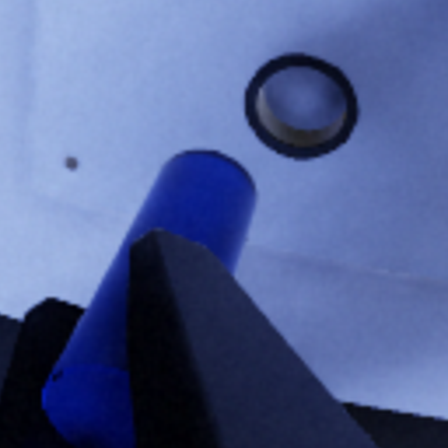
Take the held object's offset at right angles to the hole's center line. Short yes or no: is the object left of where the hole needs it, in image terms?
Yes
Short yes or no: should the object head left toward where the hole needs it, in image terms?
No
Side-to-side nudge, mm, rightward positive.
9.9 mm
